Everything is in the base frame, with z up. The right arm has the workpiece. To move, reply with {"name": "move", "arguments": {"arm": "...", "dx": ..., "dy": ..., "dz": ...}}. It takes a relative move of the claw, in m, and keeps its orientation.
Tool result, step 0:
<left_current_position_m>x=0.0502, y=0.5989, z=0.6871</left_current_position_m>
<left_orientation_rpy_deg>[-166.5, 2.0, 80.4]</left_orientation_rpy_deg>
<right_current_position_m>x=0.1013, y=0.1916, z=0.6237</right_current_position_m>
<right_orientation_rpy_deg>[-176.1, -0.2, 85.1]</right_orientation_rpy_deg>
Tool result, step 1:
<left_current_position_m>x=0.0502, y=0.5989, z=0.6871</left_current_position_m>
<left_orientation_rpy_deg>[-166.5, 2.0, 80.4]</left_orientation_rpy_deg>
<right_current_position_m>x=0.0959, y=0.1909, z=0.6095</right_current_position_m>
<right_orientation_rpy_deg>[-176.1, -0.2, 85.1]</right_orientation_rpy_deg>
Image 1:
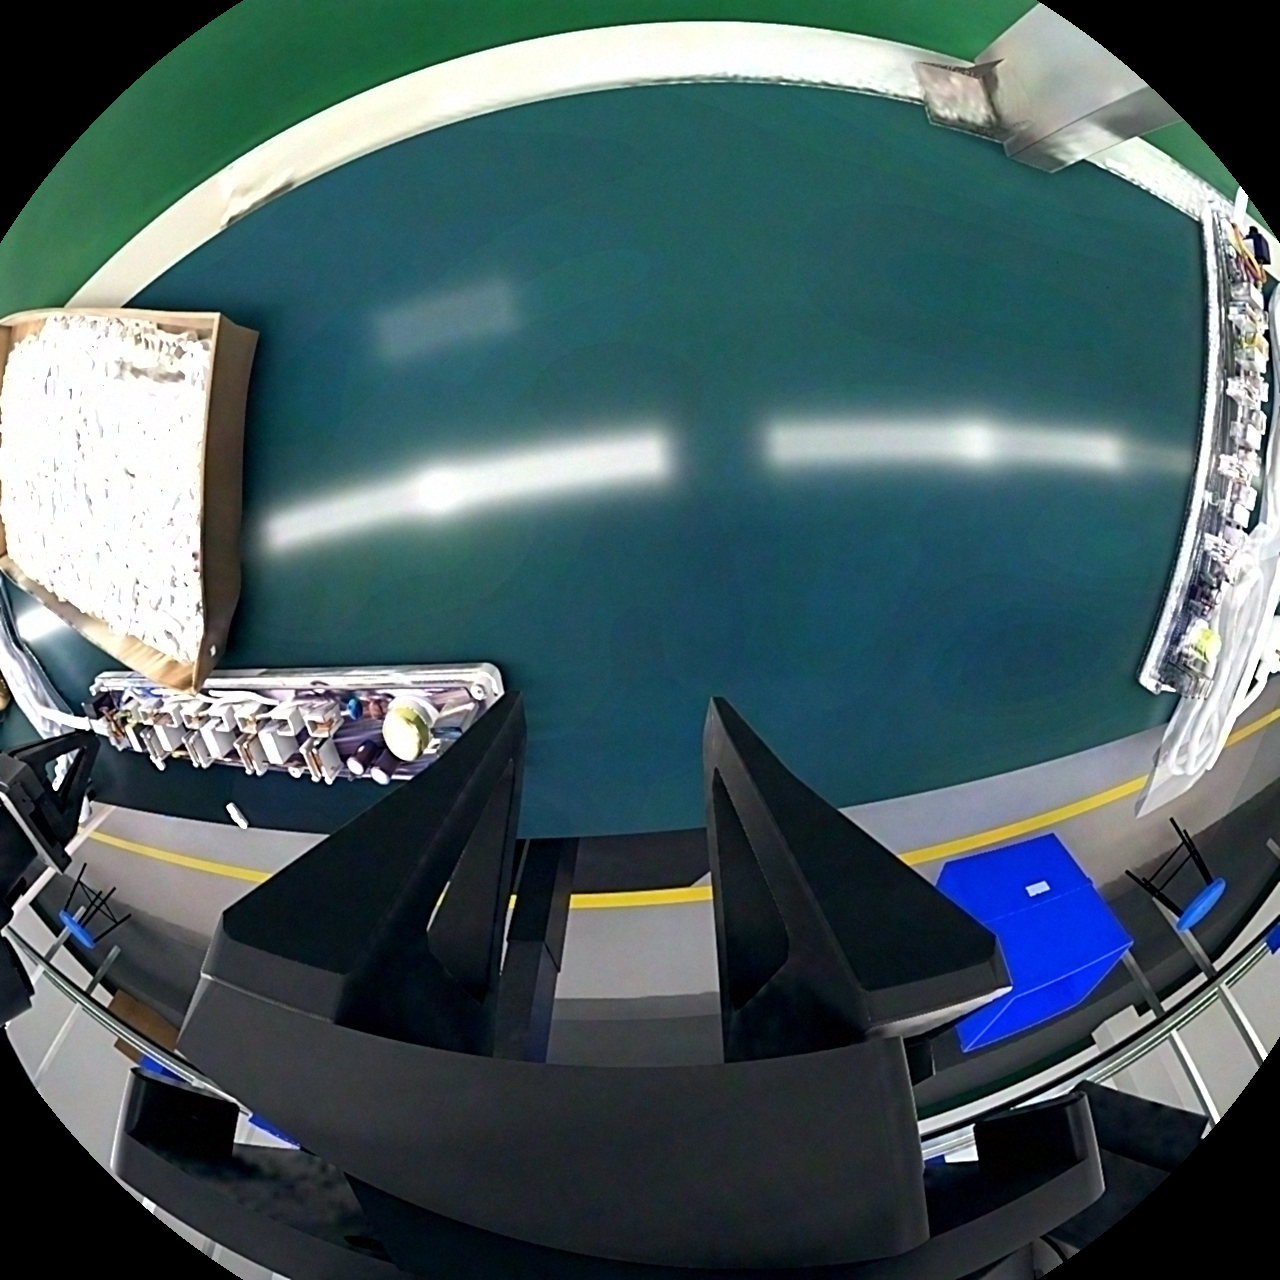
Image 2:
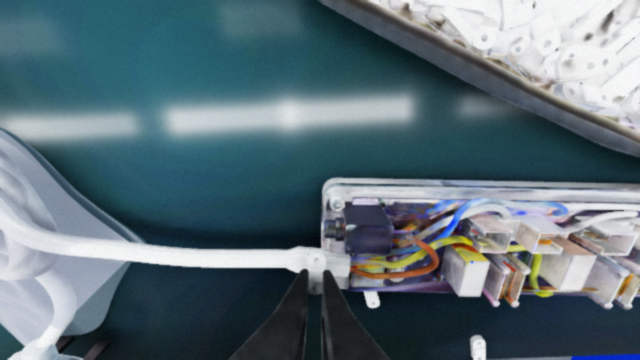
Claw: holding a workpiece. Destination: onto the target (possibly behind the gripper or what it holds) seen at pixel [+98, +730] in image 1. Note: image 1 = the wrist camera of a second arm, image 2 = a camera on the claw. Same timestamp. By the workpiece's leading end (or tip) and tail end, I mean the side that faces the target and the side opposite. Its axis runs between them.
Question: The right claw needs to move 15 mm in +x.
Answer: {"name": "move", "arguments": {"arm": "right", "dx": 0.0150, "dy": 0.0000, "dz": 0.0000}}
